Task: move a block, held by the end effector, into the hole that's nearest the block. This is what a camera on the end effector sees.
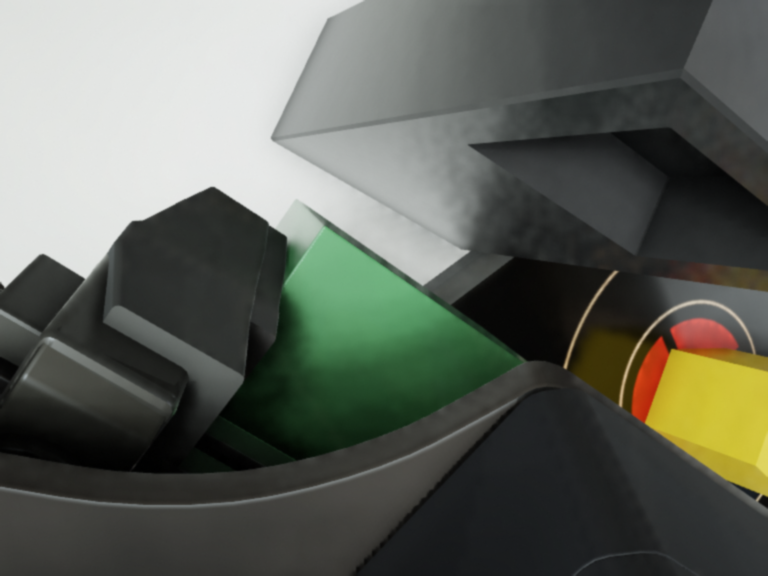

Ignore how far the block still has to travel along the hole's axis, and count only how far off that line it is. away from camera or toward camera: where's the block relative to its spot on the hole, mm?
toward camera, 7.5 mm
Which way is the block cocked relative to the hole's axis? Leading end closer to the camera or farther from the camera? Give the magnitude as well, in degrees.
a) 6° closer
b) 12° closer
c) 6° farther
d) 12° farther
a
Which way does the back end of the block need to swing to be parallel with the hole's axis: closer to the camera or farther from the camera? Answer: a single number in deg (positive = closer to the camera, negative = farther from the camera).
6
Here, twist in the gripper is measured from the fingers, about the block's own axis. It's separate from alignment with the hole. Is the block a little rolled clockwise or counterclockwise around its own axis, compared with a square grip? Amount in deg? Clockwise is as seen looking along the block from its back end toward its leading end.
0°
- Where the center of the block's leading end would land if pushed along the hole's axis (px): [492, 127]
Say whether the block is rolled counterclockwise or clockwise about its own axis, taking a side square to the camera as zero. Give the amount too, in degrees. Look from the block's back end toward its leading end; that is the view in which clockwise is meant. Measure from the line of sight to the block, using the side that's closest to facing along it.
18° clockwise
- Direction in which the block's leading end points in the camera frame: [0.57, -0.82, -0.05]
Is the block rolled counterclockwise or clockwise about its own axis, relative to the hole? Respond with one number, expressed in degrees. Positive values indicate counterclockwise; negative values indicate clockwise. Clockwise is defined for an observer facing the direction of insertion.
12
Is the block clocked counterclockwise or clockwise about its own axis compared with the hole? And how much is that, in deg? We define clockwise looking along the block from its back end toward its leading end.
12° counterclockwise
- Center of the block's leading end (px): [421, 287]
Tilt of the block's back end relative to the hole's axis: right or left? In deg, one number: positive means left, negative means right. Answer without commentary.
12
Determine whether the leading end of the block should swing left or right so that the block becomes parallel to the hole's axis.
Left
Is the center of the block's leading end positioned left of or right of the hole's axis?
Left
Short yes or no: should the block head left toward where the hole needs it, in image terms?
No
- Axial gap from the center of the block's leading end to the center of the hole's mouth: 24.4 mm
